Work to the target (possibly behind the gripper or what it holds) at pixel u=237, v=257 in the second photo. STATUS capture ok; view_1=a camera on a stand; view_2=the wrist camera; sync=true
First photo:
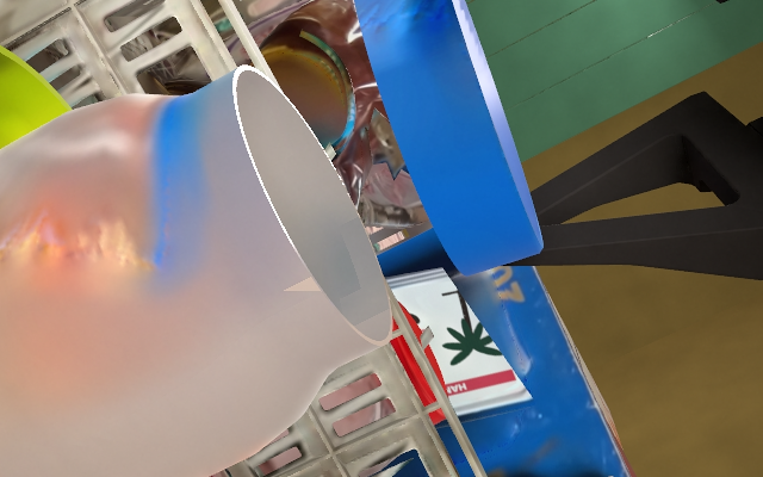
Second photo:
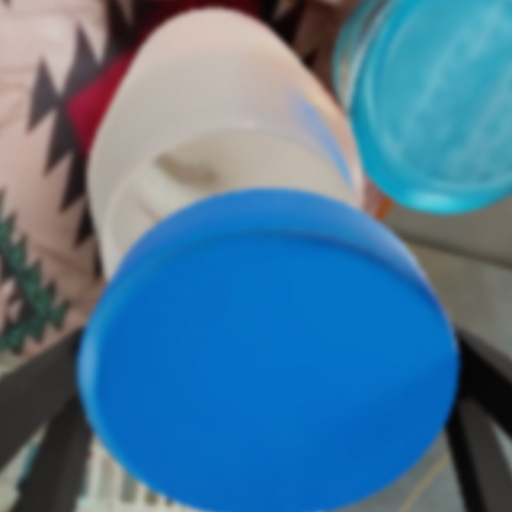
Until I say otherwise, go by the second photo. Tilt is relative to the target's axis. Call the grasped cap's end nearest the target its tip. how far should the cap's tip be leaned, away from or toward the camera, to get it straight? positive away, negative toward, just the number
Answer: -6°

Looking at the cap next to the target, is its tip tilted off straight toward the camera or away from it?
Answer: Its tip is tilted off away from the camera.

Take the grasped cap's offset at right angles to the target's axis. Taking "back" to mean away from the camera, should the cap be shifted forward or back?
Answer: forward

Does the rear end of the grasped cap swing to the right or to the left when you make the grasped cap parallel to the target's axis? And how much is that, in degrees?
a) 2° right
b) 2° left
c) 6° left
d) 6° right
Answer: d
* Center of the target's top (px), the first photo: x=319, y=204
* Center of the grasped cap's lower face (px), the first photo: x=415, y=115
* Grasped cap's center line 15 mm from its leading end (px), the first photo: x=477, y=92
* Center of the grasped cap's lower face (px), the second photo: x=268, y=346
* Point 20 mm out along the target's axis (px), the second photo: x=242, y=300
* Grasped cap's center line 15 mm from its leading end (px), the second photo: x=269, y=388
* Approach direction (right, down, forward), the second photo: [-0.13, -0.54, 0.83]
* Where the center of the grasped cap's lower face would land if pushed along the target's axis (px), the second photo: x=256, y=278
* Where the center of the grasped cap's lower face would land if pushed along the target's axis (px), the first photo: x=307, y=172

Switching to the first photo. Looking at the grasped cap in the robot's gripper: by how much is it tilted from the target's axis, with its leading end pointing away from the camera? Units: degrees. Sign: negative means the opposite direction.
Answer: 2

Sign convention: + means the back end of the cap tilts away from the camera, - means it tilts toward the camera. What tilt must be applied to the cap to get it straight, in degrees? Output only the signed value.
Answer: +2
